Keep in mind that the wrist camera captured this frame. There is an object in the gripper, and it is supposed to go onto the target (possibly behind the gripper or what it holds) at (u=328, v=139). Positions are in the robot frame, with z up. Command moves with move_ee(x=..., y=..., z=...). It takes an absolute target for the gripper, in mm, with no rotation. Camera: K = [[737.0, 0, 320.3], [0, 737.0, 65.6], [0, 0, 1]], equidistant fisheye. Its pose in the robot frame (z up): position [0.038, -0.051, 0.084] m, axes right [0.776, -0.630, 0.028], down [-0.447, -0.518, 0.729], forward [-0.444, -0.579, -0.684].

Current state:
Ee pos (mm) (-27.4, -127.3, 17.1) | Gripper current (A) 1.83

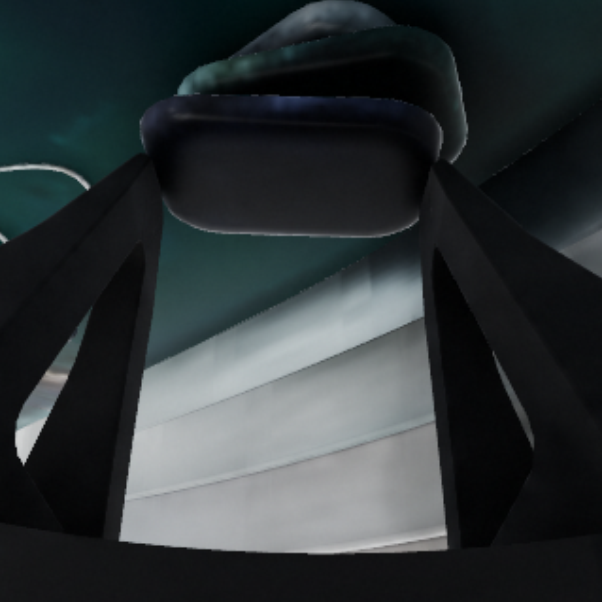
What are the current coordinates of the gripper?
(-27.4, -127.3, 17.1)
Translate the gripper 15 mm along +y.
move_ee(x=-27.4, y=-112.3, z=17.1)
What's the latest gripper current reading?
1.83 A
